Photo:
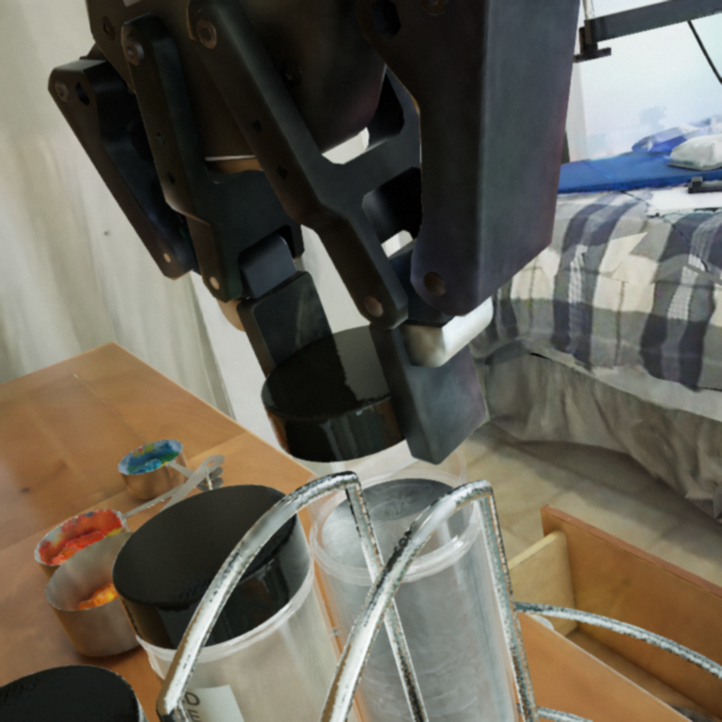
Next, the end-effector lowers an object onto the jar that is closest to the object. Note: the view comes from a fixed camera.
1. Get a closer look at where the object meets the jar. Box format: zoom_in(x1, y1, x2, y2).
zoom_in(210, 300, 510, 600)
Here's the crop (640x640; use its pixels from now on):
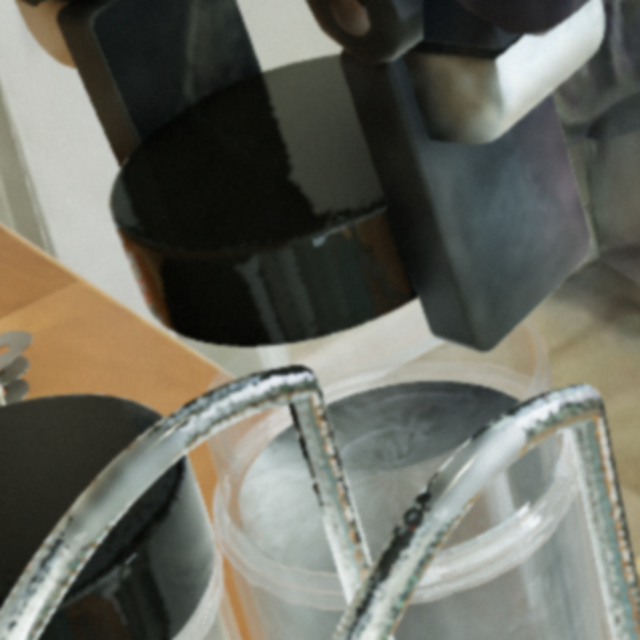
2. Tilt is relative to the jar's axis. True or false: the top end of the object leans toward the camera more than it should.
True
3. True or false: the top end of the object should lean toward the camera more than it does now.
False
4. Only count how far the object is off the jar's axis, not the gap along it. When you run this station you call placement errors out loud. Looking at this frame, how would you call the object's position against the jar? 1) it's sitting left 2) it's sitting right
1
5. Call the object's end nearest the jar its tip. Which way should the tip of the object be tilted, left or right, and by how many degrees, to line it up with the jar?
Left, 4 degrees
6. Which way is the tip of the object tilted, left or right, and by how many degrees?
Right, 4 degrees
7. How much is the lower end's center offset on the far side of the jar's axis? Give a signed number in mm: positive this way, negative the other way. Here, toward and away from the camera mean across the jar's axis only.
+13.9
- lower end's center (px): (318, 231)
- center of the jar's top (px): (371, 376)
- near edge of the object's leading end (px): (344, 333)
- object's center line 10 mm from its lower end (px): (294, 160)
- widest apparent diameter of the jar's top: 353 px
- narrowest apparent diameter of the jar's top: 184 px
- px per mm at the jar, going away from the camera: 4.6
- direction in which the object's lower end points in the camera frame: [0.28, 0.85, 0.45]
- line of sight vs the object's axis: 60°
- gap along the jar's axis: 12.6 mm
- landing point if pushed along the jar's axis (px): (341, 322)
